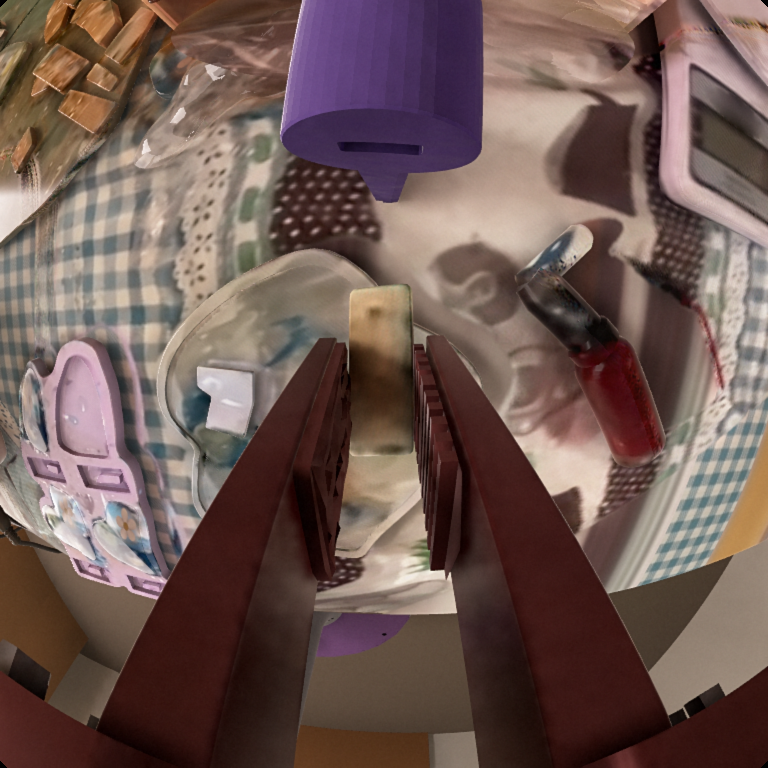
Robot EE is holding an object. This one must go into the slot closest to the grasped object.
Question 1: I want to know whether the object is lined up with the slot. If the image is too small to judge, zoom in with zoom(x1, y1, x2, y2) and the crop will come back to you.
zoom(190, 40, 660, 510)
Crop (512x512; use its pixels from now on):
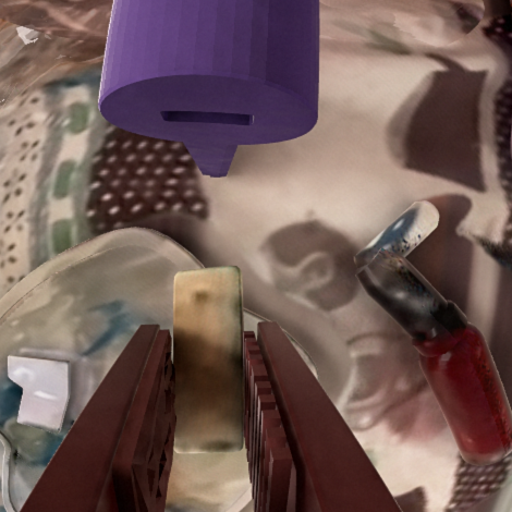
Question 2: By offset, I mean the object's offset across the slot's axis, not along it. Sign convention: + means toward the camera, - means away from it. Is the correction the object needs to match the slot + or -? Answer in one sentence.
The correction is +.
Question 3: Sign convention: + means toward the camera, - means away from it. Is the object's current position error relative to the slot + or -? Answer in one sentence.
The error is -.
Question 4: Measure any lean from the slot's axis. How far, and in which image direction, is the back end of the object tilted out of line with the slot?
5° to the right
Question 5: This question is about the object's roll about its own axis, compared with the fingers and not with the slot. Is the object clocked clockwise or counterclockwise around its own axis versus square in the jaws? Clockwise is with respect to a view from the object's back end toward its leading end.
Counterclockwise
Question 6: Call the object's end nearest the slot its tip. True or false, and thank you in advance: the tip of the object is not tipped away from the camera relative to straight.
False
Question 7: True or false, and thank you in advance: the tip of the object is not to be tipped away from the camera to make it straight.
True
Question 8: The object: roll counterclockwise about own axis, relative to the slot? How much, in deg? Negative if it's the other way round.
8
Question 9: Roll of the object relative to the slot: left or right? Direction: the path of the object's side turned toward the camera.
Left
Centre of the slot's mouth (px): (207, 117)
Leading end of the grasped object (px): (208, 266)
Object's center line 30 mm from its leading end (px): (211, 416)
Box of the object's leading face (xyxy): [176, 264, 241, 268]
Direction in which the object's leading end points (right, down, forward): [-0.02, -0.98, -0.18]
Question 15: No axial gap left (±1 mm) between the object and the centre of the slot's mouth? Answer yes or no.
No
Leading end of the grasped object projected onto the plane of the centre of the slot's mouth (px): (218, 132)
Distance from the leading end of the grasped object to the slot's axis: 9.3 mm
